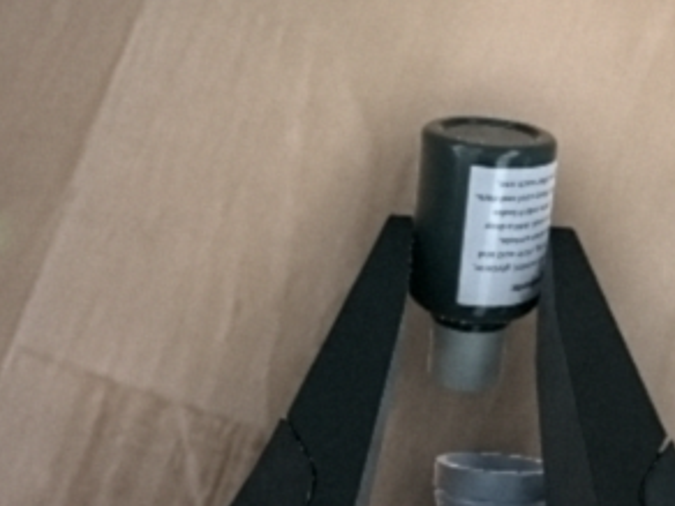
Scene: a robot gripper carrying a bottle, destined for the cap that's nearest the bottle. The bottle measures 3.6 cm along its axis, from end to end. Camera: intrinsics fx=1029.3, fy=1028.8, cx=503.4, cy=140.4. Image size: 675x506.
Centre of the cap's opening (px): (496, 462)
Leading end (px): (465, 372)
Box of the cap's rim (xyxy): [445, 453, 547, 472]
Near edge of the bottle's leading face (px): (462, 390)
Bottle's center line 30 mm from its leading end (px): (485, 172)
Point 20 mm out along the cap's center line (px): (507, 320)
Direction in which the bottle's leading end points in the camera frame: [-0.10, 0.96, 0.24]
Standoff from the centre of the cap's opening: 12.1 mm
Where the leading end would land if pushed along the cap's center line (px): (457, 459)
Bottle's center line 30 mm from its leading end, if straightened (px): (482, 165)
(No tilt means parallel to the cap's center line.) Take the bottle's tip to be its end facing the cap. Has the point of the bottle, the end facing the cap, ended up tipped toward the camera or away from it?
Away from it
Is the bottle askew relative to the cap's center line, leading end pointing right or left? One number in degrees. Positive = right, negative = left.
-2
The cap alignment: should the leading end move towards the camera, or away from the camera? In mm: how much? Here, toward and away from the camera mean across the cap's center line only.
0.0 mm
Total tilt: 22 degrees
